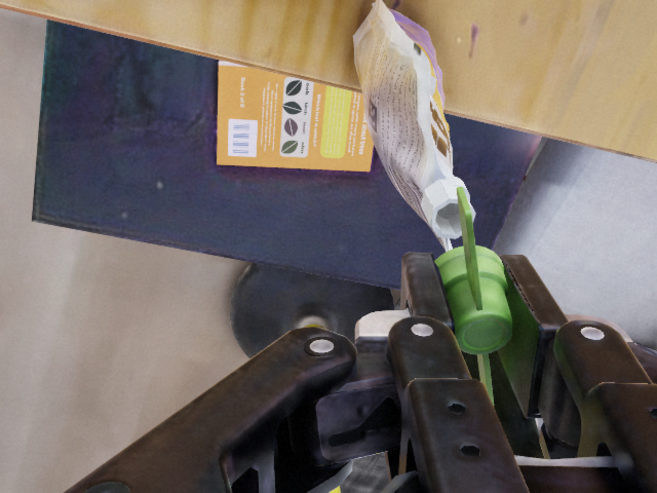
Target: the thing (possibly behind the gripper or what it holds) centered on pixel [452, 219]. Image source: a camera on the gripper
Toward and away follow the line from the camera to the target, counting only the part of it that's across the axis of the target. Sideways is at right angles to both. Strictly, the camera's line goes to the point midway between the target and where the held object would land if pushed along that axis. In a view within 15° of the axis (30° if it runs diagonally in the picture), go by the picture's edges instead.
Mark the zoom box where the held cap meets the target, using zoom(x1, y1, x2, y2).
zoom(310, 110, 560, 360)
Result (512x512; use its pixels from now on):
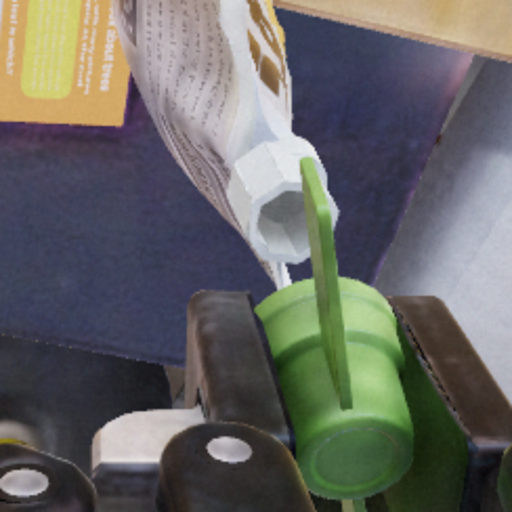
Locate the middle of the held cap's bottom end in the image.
[315, 335]
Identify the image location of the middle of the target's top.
[291, 223]
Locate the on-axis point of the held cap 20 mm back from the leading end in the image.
[357, 461]
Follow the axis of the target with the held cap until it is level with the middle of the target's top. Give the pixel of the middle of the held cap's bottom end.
[268, 232]
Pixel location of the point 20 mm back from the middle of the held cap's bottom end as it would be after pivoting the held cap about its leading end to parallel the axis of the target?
[362, 438]
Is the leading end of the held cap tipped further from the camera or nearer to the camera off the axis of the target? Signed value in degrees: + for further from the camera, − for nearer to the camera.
-8.1
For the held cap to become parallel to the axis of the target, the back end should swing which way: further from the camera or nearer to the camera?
Nearer
